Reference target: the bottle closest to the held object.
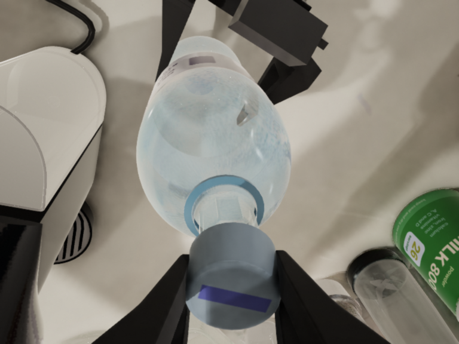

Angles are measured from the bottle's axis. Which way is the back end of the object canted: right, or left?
It's canted left.
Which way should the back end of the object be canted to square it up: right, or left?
It should be canted right.
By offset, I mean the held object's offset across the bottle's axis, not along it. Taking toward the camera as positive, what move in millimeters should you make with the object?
-2.1 mm
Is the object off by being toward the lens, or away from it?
Toward the lens, 2.1 mm.
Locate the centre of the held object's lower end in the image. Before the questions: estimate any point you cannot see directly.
[232, 257]
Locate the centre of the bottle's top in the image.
[229, 241]
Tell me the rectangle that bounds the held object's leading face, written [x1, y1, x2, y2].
[189, 222, 276, 288]
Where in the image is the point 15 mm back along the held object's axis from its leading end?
[232, 293]
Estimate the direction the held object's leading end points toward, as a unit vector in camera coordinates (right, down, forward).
[0.01, -0.47, 0.88]
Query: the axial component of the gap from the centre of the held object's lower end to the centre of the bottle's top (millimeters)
11.0 mm
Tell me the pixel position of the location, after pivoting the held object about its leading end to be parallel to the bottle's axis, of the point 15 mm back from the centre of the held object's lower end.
[239, 292]
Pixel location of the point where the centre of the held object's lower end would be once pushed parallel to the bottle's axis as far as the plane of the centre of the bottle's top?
[228, 236]
